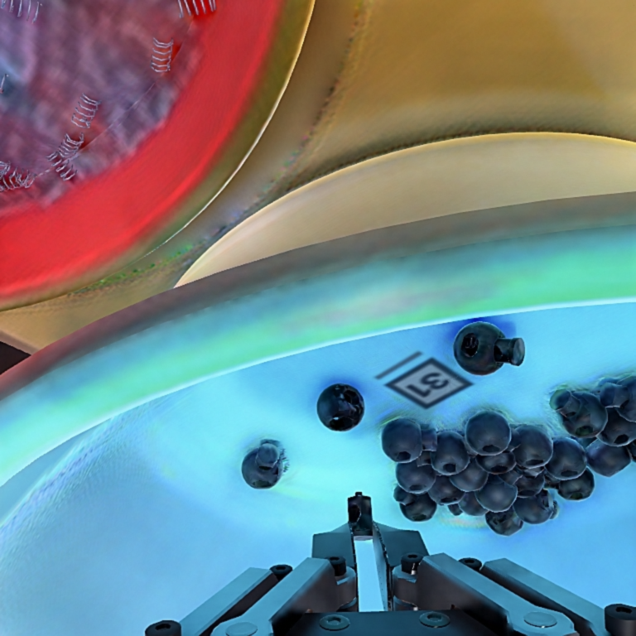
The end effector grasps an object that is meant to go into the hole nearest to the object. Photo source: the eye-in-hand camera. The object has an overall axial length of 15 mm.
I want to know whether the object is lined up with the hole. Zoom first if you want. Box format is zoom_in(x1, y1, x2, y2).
zoom_in(290, 380, 490, 580)
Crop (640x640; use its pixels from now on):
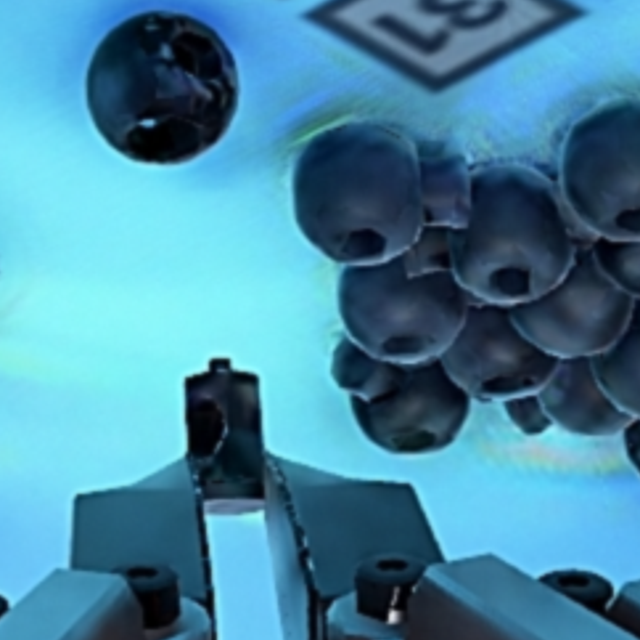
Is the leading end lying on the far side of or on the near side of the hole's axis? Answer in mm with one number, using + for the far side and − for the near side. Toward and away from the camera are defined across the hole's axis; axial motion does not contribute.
3.6
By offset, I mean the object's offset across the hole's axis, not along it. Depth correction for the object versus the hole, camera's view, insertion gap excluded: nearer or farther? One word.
nearer
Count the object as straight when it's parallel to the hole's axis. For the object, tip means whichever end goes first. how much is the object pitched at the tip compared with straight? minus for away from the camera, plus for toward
+12°
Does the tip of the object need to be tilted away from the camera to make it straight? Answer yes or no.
yes
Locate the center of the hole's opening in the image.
(164, 139)
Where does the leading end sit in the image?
(219, 360)
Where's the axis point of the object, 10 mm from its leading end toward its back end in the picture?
(225, 454)
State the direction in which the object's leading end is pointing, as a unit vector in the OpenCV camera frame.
[-0.03, -0.87, 0.49]
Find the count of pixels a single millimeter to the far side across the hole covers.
4.6
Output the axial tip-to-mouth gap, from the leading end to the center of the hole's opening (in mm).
25.9
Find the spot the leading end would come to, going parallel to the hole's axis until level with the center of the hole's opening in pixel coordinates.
(205, 153)
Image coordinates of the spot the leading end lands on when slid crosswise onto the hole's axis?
(175, 347)
